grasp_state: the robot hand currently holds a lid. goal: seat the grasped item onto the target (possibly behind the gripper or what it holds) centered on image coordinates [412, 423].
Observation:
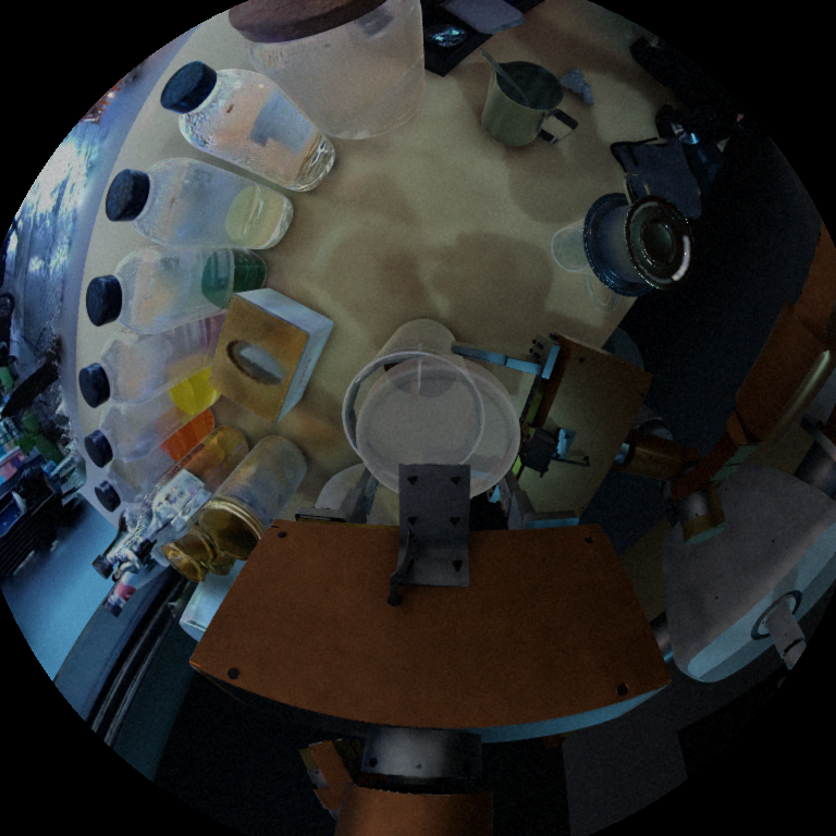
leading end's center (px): [438, 429]
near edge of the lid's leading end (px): [444, 354]
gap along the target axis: 8 mm
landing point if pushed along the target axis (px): [438, 423]
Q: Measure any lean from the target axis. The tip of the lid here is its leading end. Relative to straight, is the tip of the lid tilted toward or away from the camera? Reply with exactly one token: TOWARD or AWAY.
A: TOWARD
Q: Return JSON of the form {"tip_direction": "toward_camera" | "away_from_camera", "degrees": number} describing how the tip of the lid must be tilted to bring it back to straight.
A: {"tip_direction": "away_from_camera", "degrees": 5}
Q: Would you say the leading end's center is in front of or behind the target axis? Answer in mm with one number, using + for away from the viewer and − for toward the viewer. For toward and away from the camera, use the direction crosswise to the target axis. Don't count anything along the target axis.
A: -1
